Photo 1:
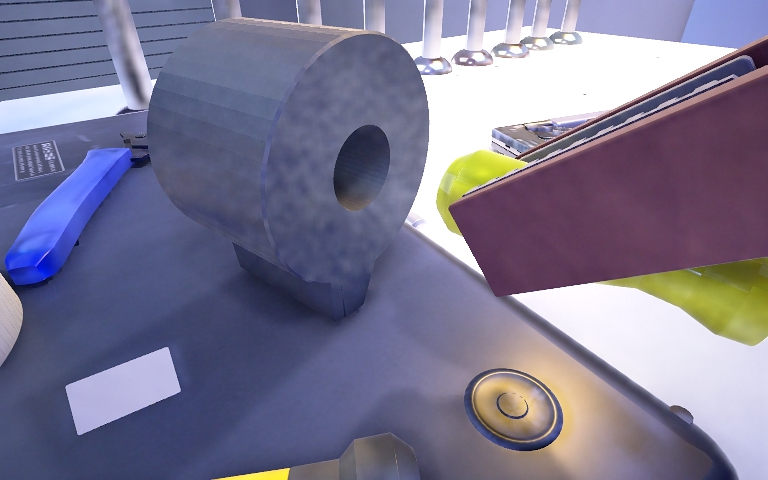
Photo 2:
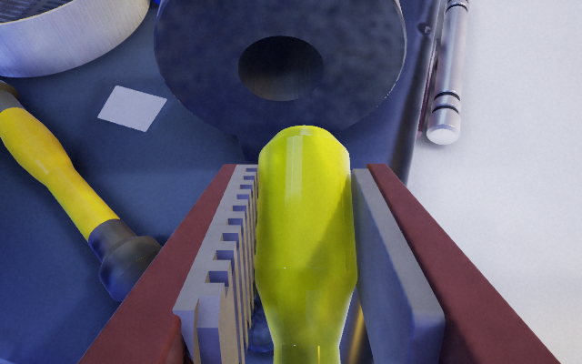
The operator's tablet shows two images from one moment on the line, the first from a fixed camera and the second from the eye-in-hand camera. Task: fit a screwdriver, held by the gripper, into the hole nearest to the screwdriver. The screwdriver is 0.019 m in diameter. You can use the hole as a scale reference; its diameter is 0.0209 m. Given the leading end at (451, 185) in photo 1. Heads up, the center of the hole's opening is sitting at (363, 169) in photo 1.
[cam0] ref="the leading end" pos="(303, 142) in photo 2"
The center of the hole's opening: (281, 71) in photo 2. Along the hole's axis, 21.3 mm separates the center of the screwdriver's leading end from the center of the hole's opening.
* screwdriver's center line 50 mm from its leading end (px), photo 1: (717, 285)
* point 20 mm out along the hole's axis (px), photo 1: (435, 192)
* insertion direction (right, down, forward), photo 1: [-0.79, -0.33, 0.51]
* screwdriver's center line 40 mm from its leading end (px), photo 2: (307, 345)
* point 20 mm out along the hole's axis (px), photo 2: (281, 138)
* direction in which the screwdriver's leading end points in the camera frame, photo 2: [0.00, -0.90, 0.44]
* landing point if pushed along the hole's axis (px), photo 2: (300, 71)
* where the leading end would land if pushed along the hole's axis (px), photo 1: (375, 162)
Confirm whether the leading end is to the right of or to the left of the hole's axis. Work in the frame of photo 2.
right
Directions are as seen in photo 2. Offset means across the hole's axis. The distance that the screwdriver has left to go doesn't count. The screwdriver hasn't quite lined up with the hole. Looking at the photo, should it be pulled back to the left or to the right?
It should be pulled back to the left.
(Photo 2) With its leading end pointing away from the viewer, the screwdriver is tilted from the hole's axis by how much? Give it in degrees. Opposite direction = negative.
-4
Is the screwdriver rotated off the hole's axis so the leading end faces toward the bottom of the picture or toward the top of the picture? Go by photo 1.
up
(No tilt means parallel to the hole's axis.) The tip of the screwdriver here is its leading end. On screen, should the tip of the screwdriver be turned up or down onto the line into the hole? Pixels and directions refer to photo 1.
down
